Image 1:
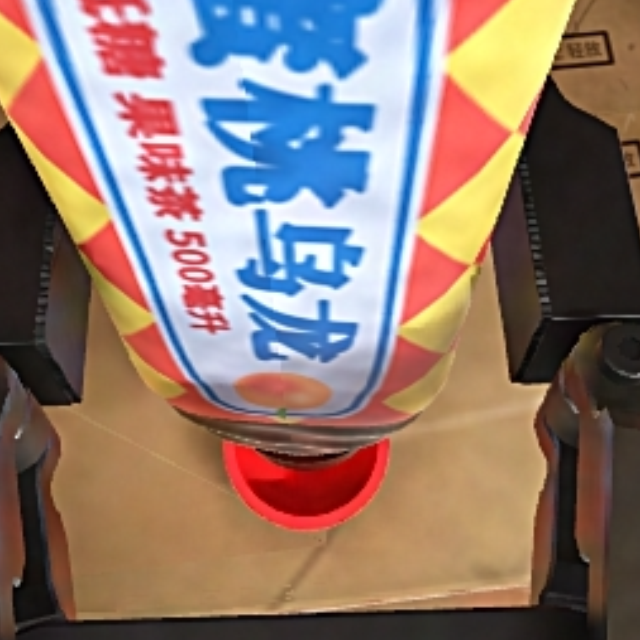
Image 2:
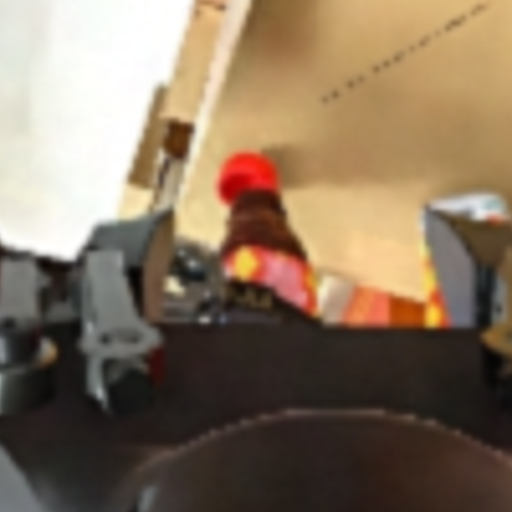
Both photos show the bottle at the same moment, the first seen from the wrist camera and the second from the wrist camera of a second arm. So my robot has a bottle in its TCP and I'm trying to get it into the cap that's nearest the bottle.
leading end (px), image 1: (306, 400)
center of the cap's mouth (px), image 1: (306, 442)
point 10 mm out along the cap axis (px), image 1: (306, 436)
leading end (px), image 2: (257, 205)
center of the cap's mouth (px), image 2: (246, 191)
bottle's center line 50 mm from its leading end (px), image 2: (260, 265)
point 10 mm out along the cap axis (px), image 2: (244, 202)
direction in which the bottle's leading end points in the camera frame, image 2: [-0.04, -0.56, 0.83]
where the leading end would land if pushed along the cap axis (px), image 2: (258, 196)
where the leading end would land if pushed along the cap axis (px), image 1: (306, 407)
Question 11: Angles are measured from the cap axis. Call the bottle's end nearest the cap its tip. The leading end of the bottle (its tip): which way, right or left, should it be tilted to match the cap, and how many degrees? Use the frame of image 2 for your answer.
Right, 9°
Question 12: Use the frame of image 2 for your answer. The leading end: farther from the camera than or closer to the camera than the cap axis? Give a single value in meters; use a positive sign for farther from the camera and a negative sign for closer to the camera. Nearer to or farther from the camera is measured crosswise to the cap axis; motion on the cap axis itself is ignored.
0.0024
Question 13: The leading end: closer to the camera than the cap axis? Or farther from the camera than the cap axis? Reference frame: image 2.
farther
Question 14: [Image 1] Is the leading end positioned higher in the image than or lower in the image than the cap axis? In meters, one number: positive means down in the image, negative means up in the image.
-0.0087
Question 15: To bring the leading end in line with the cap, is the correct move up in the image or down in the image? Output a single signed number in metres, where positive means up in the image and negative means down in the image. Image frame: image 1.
-0.0087
